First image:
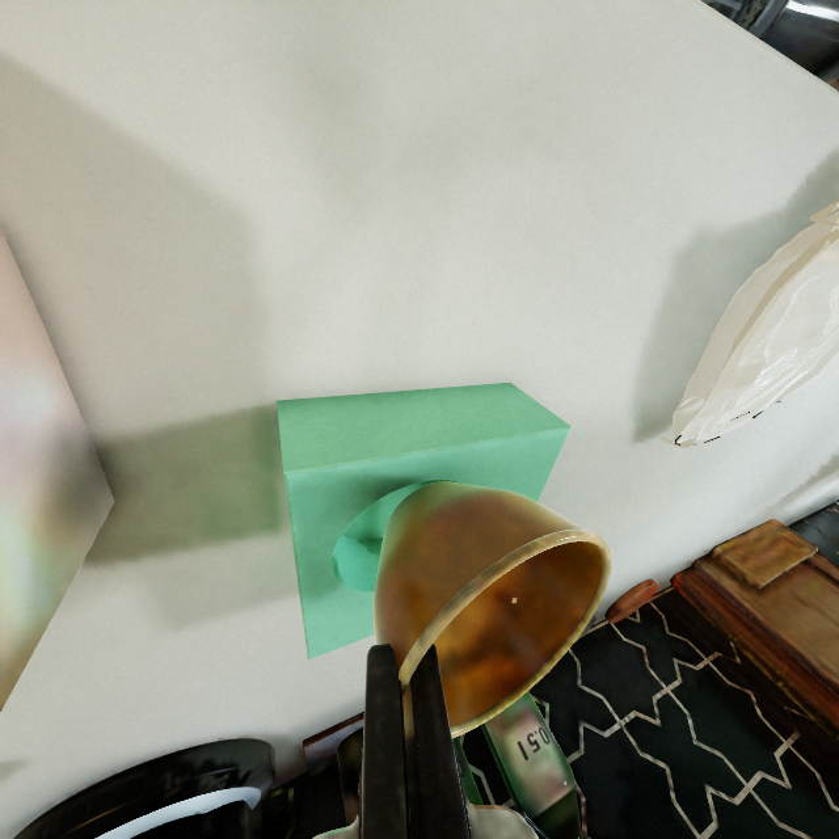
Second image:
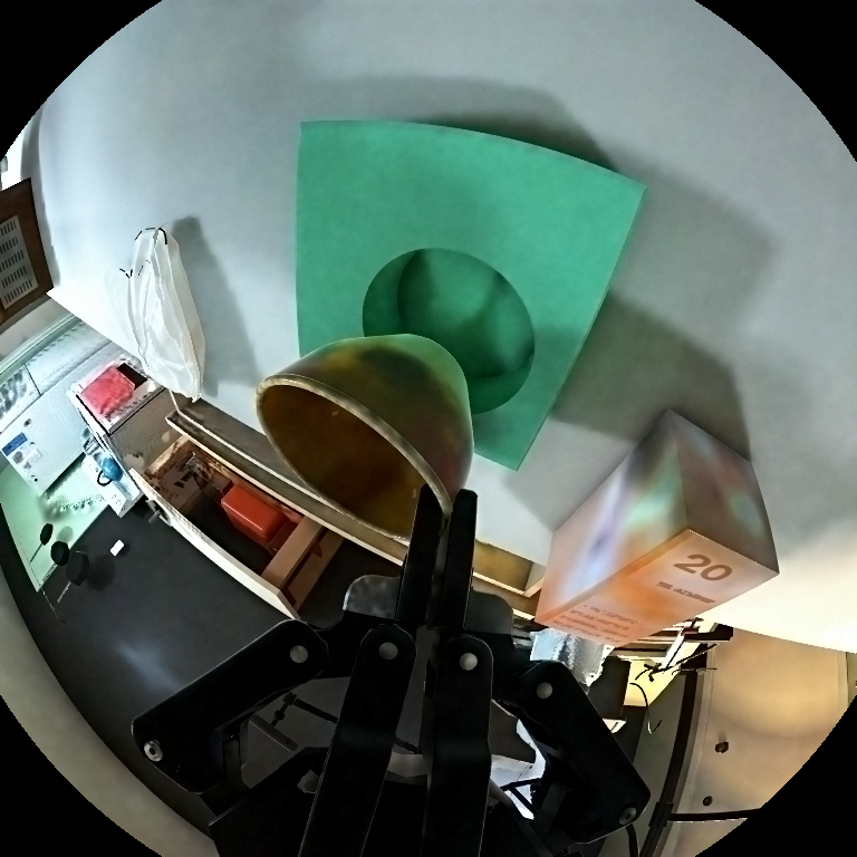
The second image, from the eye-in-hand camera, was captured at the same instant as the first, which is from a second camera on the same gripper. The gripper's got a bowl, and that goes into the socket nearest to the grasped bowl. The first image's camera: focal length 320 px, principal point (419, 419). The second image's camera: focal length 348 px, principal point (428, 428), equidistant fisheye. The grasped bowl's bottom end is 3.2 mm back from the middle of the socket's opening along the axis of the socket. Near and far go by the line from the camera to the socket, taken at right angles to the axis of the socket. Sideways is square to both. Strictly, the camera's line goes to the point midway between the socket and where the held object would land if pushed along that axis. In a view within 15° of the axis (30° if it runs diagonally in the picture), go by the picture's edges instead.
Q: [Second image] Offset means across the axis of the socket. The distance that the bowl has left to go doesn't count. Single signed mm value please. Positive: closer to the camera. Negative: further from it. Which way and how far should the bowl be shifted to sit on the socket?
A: 15.3

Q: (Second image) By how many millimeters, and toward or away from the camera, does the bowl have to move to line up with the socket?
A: 15.3 mm toward the camera.

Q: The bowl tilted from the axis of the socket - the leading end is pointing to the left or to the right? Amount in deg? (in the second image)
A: right, 1°

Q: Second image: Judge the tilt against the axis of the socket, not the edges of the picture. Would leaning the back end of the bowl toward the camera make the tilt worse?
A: No

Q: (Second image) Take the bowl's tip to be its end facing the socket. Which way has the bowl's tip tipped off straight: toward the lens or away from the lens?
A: Toward the lens, by 9°.
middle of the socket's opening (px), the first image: (412, 540)
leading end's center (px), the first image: (426, 519)
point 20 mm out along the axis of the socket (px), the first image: (432, 584)
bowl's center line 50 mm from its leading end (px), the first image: (515, 639)
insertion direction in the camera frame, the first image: [-0.38, -0.52, 0.76]
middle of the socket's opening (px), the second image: (441, 339)
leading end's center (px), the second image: (423, 374)
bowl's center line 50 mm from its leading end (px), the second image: (343, 472)
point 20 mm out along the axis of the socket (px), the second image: (417, 366)
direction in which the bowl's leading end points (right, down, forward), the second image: [0.48, -0.67, 0.57]
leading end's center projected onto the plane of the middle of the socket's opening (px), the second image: (427, 370)
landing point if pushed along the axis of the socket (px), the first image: (423, 513)

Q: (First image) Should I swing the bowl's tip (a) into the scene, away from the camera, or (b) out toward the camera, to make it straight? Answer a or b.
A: b

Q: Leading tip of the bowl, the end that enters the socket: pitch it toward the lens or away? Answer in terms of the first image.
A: Toward the lens
